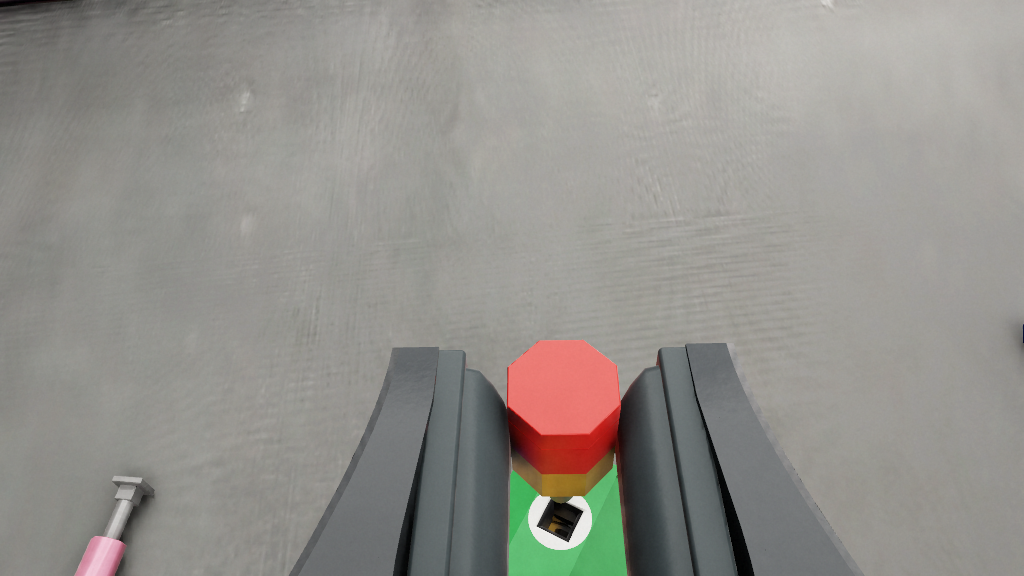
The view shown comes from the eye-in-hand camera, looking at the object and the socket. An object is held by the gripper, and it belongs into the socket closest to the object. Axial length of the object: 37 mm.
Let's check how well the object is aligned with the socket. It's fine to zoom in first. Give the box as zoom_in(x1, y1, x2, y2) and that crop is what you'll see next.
zoom_in(460, 346, 690, 576)
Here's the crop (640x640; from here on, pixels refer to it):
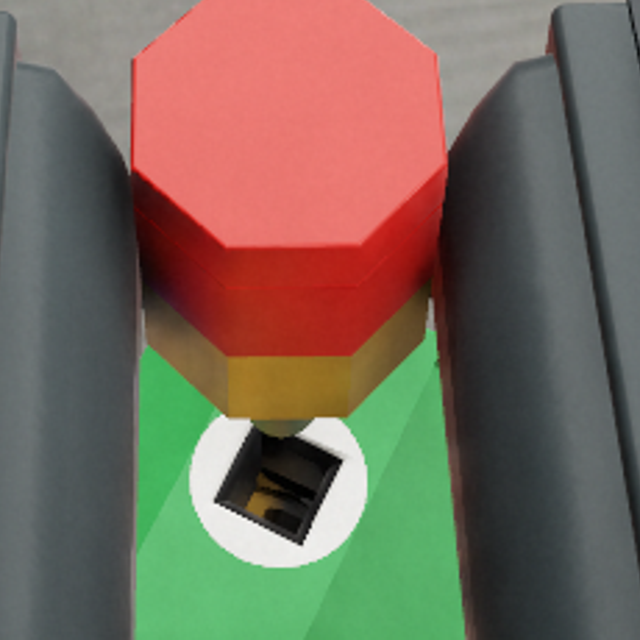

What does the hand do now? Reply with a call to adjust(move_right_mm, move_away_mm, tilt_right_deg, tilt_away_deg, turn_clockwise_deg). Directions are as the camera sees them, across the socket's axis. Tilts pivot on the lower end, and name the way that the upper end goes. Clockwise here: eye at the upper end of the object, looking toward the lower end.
adjust(-0.2, 3.5, -1, -1, 0)
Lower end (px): (280, 412)
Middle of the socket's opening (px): (278, 479)
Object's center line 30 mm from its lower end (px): (285, 177)
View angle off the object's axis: 24°
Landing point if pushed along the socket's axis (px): (282, 526)
